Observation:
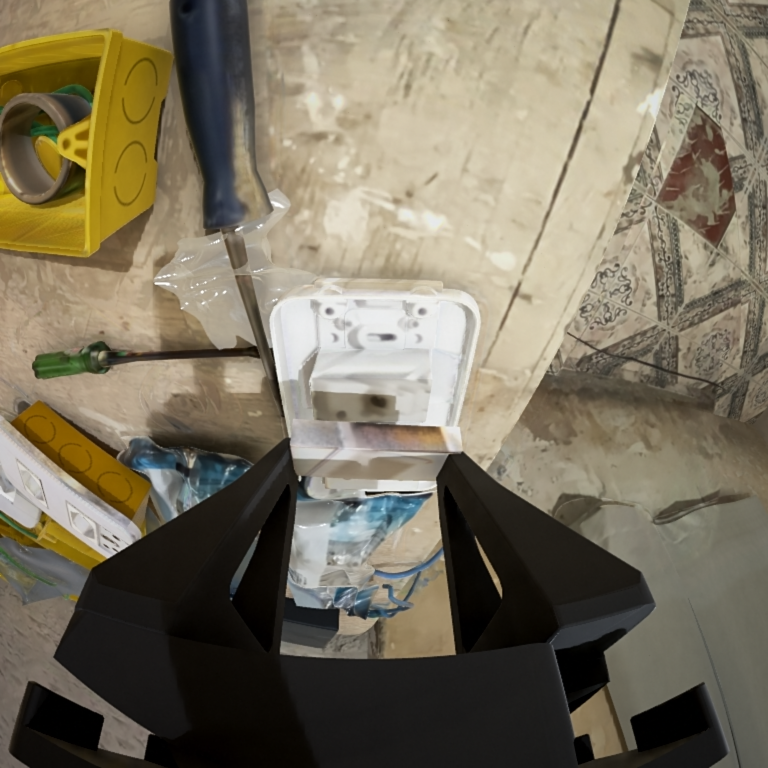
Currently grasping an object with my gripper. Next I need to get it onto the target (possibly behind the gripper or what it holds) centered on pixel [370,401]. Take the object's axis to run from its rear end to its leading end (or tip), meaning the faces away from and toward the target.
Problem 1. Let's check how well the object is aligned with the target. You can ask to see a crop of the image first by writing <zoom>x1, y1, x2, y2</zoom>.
<zoom>250, 300, 500, 550</zoom>
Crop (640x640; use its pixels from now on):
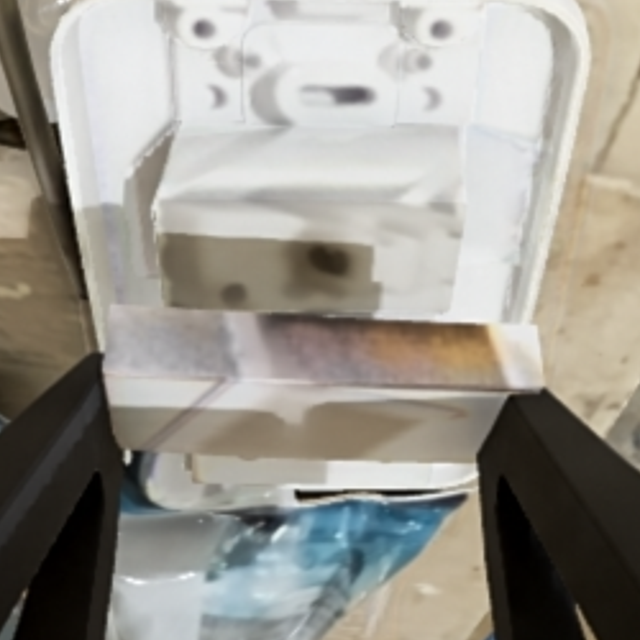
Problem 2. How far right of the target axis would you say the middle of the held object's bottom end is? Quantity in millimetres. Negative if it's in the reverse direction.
1
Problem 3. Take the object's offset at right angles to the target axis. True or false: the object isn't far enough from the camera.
True
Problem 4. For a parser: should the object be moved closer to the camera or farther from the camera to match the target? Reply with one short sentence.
It should be moved farther from the camera.
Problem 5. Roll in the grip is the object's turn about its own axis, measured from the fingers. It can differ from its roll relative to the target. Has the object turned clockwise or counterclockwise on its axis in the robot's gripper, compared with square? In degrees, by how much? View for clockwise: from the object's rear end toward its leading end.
6.3 degrees clockwise
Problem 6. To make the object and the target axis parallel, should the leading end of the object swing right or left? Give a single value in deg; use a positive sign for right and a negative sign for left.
0.7
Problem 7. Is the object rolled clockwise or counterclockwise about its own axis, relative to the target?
Clockwise
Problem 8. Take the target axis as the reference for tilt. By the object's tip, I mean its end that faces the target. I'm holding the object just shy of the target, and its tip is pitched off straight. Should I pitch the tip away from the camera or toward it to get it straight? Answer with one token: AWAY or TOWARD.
AWAY
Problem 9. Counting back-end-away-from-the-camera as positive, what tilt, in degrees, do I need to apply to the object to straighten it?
-15.1 degrees
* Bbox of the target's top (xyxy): [148, 195, 469, 316]
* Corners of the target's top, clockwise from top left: x=148, y=195, x=469, y=202, x=451, y=316, x=161, y=310
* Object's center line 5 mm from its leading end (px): x=311, y=412
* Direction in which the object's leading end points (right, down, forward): [-0.02, -0.81, 0.58]
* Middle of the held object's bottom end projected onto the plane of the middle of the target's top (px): x=312, y=196
